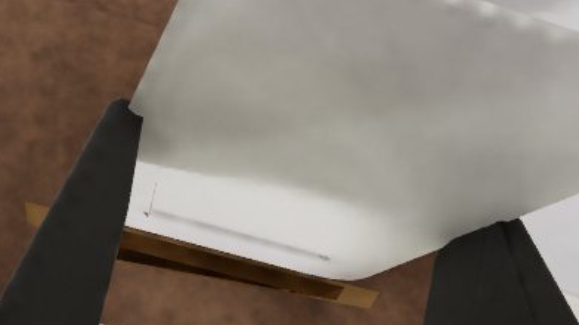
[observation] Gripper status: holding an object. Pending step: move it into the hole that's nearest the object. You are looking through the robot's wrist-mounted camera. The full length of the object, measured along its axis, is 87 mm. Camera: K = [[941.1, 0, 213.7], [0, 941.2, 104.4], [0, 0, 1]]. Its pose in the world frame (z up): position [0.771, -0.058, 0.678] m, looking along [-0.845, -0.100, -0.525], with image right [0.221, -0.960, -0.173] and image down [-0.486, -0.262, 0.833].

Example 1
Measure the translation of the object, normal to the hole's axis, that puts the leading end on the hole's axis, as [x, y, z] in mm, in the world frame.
[-0.4, 0.9, 1.7]
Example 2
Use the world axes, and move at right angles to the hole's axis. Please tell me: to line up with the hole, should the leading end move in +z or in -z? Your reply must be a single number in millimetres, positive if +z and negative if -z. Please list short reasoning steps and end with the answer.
Move right ≈ -1.3 mm, along [0.05, -0.98, -0.21]
Move down in the image ≈ 1.5 mm, along [-0.20, -0.22, 0.95]
z: -1.3 × -0.21 + 1.5 × 0.95 = 1.7 mm
So: +1.7
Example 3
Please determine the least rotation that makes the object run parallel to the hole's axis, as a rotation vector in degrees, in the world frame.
[-1, -2, 3]
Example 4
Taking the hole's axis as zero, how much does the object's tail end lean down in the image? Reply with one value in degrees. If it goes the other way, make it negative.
-1
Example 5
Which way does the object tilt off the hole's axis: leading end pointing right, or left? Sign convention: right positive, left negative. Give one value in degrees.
-3
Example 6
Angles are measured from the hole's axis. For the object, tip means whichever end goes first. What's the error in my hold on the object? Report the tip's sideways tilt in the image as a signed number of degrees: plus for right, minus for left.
-3°
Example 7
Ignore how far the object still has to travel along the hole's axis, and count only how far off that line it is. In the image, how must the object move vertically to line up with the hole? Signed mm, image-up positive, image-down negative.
-1.5 mm
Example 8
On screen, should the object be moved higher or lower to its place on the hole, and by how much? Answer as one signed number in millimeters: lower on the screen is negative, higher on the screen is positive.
-1.5 mm
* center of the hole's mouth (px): (201, 265)
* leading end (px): (217, 249)
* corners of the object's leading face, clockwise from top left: (105, 216), (326, 275), (325, 280), (104, 221)
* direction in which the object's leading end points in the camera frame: [-0.24, 0.32, 0.92]
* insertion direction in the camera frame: [-0.18, 0.30, 0.94]
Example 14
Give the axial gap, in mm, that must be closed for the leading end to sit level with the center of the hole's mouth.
Hard to tell when looking along the axis: probably 0 to 11 mm. A side view would settle it.
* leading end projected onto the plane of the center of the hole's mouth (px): (209, 256)
